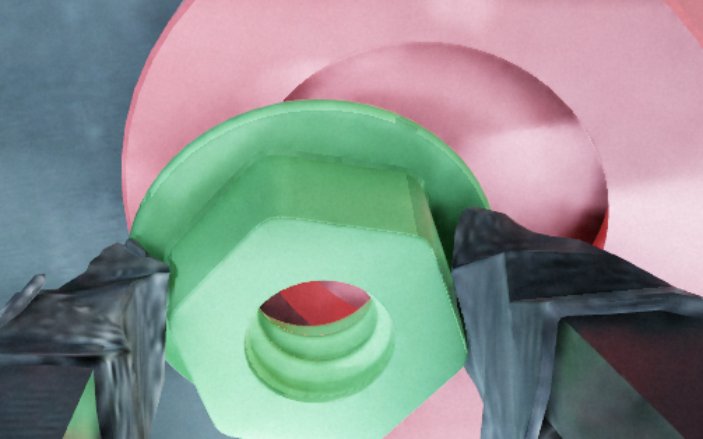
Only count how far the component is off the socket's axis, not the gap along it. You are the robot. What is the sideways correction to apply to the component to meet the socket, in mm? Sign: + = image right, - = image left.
+9 mm

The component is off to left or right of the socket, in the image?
Left

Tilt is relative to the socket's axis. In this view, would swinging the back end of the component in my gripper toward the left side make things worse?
No
